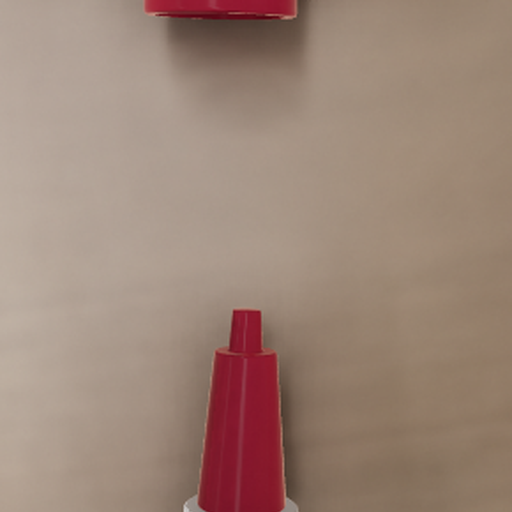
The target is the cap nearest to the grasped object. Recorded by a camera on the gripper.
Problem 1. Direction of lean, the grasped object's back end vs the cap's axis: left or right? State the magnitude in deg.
0°

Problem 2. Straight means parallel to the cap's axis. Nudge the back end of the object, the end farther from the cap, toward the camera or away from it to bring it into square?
Away from it

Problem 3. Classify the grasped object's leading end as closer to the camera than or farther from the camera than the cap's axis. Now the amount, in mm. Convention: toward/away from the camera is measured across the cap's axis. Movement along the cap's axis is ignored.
Can't tell exactly from this view: probably between 11 mm closer and 6 mm farther. I'd look again from closer, or from another side.
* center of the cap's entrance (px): [220, 16]
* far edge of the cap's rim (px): [221, 19]
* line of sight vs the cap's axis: 88°
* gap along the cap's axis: 32 mm
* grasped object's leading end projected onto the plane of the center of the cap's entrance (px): [253, 17]
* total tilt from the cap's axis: 5°
